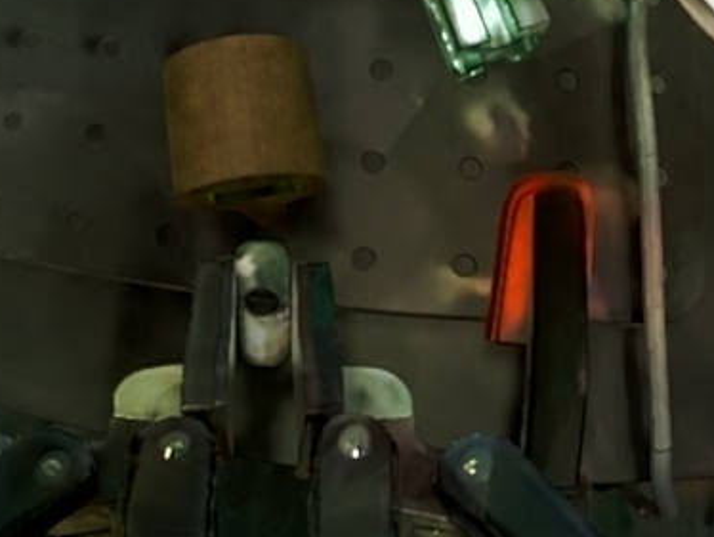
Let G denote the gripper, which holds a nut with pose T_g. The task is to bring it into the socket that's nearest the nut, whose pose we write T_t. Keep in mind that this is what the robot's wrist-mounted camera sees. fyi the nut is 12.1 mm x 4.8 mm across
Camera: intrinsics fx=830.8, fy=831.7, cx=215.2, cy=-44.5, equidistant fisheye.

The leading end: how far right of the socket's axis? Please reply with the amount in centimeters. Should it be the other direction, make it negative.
0.05
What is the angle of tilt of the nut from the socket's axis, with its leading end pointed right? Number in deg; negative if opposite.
6
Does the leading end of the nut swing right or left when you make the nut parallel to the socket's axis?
Left
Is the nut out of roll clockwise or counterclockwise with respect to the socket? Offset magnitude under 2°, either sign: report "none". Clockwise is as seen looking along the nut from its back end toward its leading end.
Clockwise
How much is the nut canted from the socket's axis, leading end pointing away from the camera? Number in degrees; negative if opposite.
-2
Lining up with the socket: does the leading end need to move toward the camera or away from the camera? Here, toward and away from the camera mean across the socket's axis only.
Toward
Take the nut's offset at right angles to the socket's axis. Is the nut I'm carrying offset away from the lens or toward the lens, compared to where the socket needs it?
It's offset away from the lens.
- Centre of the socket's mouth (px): (252, 193)
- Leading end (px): (260, 241)
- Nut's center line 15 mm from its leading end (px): (262, 313)
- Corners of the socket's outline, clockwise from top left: (205, 194), (292, 181), (296, 191), (215, 204)
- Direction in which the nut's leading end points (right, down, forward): [-0.01, -0.89, 0.45]
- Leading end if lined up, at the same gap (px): (258, 239)
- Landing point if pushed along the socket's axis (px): (255, 197)
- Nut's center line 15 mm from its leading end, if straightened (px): (269, 312)
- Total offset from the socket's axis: 0.37 cm
